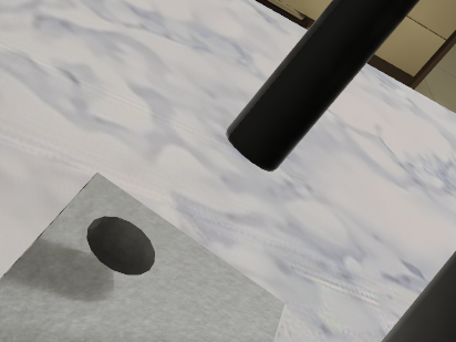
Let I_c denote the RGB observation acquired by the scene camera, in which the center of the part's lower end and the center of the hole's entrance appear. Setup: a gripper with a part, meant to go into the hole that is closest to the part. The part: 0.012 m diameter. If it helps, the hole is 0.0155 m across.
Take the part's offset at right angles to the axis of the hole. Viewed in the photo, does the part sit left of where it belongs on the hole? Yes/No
No
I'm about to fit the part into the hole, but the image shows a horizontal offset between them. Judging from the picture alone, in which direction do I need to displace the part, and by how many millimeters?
Left, 9 mm.
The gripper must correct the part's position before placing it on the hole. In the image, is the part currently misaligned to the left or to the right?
To the right
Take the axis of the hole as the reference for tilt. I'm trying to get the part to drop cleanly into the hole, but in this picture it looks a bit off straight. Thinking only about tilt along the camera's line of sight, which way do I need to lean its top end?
Toward the camera
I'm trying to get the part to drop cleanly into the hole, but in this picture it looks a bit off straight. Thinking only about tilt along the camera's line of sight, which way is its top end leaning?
Away from the camera
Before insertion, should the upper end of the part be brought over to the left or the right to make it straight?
left
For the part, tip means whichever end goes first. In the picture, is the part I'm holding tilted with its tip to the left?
Yes
